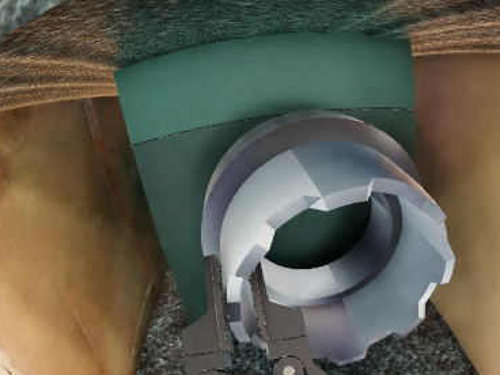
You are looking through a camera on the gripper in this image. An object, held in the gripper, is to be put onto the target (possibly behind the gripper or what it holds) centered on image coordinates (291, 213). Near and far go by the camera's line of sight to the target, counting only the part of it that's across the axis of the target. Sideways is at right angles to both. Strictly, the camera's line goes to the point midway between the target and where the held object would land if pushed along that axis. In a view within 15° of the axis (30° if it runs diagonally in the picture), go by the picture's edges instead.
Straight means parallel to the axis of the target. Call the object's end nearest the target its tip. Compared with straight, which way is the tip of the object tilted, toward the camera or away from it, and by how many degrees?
Toward the camera, 4.5°
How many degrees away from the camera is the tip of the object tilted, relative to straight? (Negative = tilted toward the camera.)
-4.5°
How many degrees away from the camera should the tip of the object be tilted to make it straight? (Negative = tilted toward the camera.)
4.5°
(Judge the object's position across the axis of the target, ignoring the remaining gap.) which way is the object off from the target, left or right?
right
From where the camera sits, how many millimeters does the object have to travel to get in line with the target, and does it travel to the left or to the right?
9 mm, to the left
